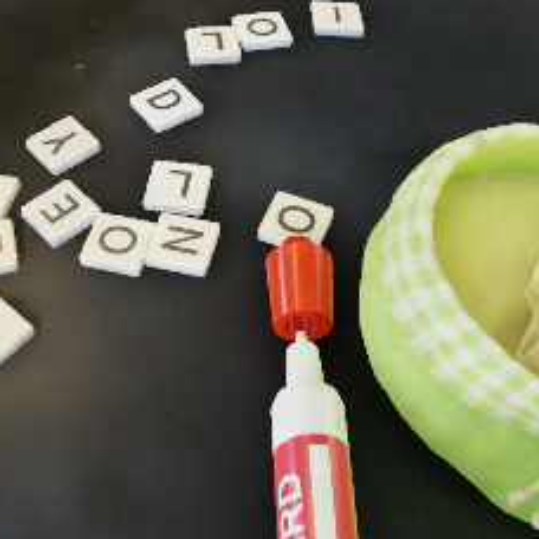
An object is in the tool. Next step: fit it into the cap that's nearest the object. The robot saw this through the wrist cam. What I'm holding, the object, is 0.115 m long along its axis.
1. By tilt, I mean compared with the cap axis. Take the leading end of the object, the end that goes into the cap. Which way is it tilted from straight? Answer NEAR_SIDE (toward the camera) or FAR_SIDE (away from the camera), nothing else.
FAR_SIDE
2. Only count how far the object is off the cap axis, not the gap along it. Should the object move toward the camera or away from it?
away
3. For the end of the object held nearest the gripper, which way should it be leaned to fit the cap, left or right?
left
